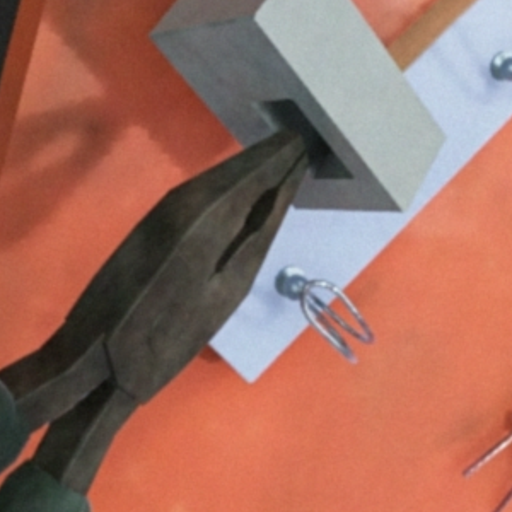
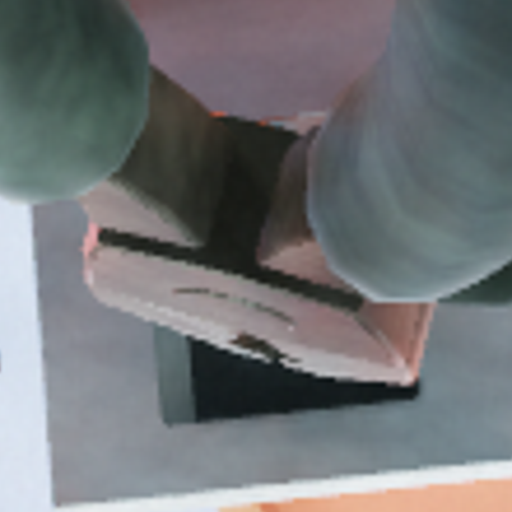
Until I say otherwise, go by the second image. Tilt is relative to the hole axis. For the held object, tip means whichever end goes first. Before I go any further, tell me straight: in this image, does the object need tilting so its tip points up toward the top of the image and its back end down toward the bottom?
Yes
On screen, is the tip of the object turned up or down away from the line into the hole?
down
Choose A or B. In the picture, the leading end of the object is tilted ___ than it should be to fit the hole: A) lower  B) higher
A
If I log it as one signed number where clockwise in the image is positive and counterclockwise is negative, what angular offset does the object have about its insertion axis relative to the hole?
21°
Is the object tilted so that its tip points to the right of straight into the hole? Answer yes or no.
no
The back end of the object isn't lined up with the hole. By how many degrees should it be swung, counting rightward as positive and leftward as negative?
-7°
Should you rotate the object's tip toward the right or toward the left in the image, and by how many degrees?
Toward the right, 7°
